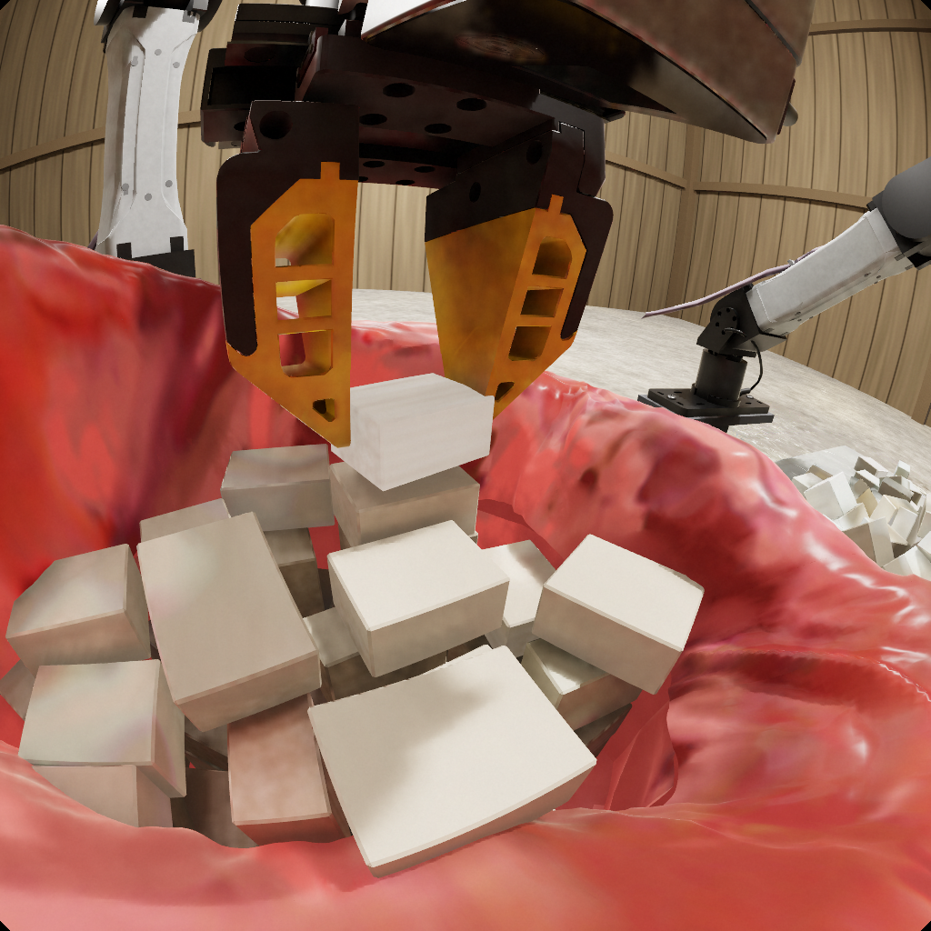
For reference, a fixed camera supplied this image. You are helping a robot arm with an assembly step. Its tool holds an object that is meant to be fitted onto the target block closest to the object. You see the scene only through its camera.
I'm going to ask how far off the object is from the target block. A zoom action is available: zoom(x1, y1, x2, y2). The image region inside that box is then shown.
zoom(250, 300, 570, 620)
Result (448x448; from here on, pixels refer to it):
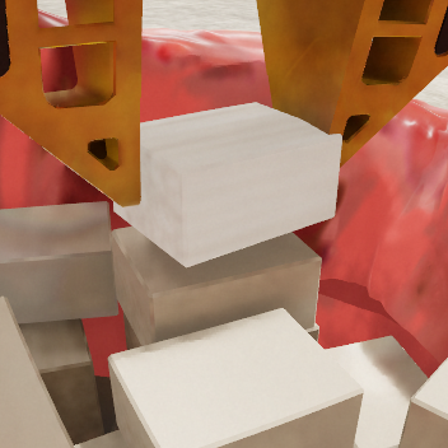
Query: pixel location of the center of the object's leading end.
(224, 215)
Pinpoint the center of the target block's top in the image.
(213, 242)
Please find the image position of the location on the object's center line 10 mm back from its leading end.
(225, 167)
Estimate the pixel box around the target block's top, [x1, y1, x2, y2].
[109, 201, 325, 297]
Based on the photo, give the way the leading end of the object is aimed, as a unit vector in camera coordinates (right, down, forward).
[-0.07, 0.89, 0.45]
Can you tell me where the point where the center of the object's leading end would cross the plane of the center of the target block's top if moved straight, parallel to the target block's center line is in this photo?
(223, 241)
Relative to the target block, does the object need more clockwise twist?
Yes.
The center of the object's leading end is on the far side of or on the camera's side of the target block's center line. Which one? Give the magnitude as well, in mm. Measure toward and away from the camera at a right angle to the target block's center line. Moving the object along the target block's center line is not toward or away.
0 mm
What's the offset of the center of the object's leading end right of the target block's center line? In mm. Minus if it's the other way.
2
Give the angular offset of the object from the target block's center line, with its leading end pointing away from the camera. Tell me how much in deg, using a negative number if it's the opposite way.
-1.0
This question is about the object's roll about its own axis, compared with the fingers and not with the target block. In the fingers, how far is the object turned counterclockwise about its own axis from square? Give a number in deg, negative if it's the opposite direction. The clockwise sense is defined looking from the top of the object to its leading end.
12.1
